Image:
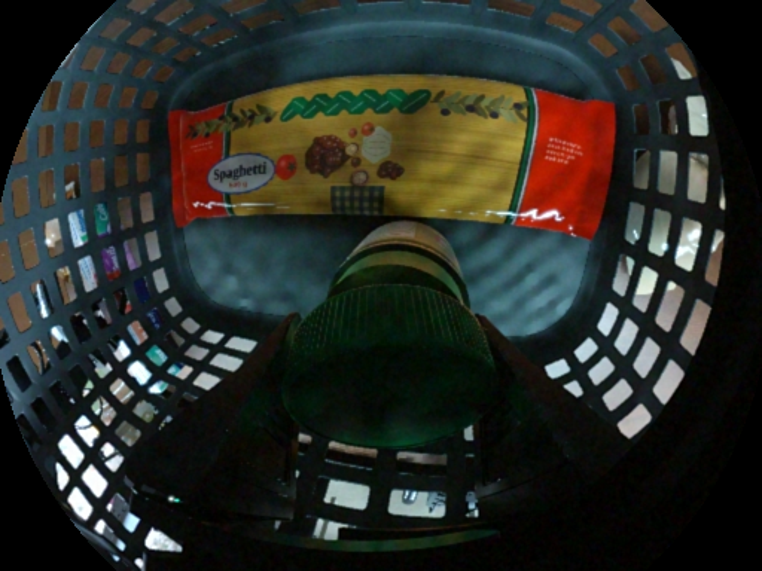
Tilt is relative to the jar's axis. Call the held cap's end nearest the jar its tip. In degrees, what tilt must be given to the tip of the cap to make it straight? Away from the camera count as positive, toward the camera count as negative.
+11°
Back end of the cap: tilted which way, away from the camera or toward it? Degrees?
Away from the camera, 11°
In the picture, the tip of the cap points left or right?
left
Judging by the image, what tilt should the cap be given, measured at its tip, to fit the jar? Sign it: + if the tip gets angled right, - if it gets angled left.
11°
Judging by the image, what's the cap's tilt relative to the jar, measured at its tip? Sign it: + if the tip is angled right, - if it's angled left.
-11°
